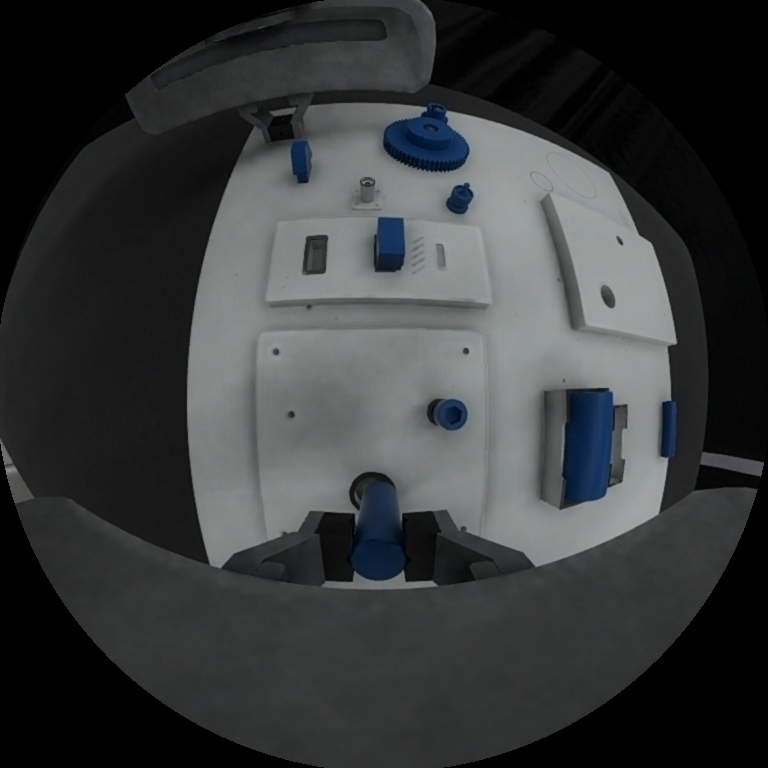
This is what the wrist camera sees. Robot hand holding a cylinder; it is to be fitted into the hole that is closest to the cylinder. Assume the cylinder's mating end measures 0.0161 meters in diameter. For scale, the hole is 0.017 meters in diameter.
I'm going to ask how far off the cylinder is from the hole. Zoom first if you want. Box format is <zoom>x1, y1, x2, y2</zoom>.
<zoom>330, 470, 470, 610</zoom>
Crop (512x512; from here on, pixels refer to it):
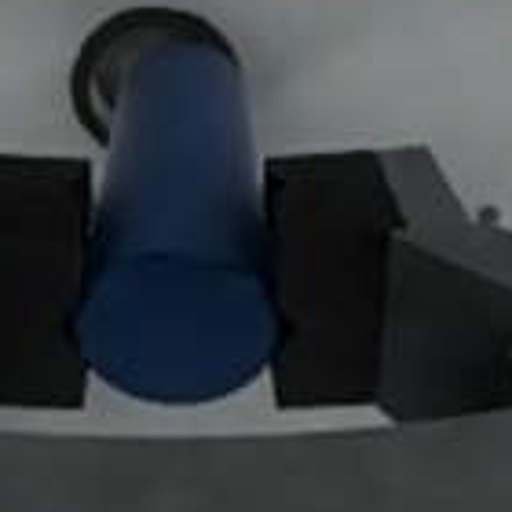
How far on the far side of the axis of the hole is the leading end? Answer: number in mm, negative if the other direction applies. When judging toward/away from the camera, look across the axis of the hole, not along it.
0.6
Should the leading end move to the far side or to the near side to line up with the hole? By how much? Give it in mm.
Near side, 0.6 mm
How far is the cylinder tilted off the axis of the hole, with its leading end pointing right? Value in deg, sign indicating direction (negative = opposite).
4
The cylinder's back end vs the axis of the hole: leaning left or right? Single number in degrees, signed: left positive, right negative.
4
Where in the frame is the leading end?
(183, 99)
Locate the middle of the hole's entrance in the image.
(157, 88)
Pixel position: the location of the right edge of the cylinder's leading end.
(248, 92)
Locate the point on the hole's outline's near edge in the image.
(149, 25)
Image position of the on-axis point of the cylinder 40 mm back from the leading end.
(178, 266)
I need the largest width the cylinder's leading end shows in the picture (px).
129 px
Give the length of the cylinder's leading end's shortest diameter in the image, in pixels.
116 px
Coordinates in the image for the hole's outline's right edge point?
(224, 79)
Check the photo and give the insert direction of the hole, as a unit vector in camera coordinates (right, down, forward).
[-0.07, 0.06, 1.00]
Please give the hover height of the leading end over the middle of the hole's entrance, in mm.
3.5 mm
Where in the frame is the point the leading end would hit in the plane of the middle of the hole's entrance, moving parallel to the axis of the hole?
(182, 90)
